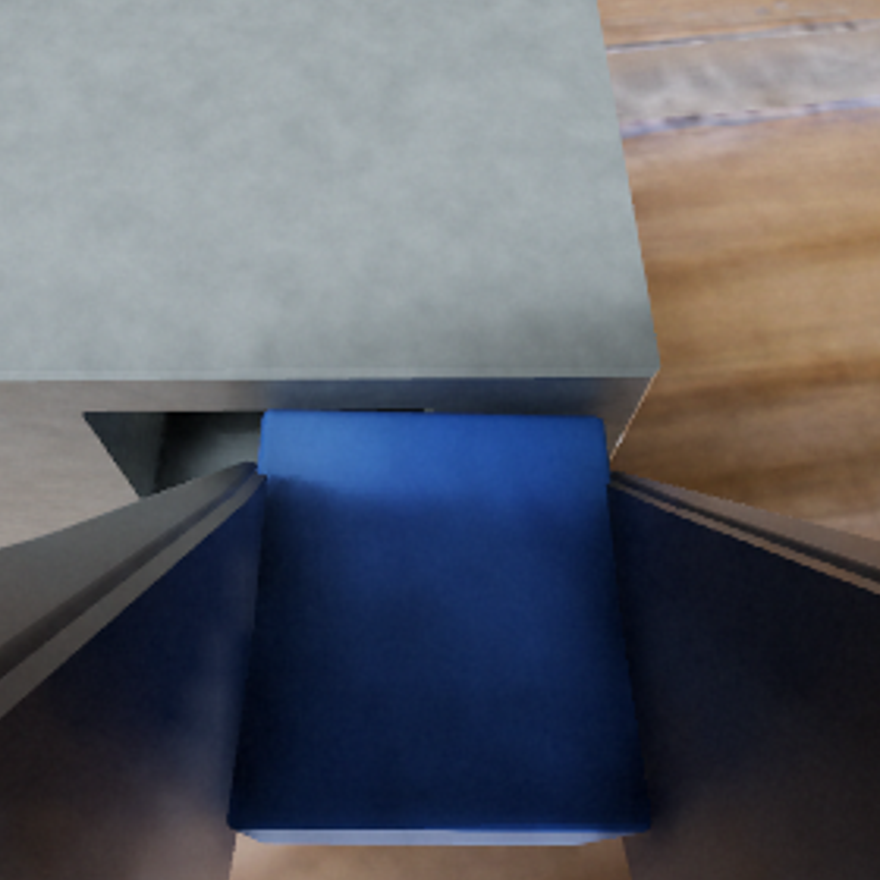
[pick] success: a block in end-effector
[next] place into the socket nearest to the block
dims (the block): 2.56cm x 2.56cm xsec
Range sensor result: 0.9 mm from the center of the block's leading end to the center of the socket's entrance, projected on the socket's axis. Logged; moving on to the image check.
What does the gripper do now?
Twist the block 2 degrees anticlockwise, as seen from its rear end. Shift the block 12.8 mm to the left and 3.1 mm further from the camera. Then guide it straight in.
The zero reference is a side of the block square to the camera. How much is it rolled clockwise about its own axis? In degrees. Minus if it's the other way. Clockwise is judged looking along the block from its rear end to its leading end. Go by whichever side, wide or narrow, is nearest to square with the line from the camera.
4
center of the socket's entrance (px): (275, 468)
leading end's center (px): (424, 467)
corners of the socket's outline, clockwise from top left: (79, 411), (435, 409), (426, 511), (150, 514)
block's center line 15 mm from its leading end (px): (426, 666)
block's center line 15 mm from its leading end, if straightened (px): (429, 666)
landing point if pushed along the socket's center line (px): (424, 457)
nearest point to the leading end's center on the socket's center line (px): (274, 478)
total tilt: 1 degree
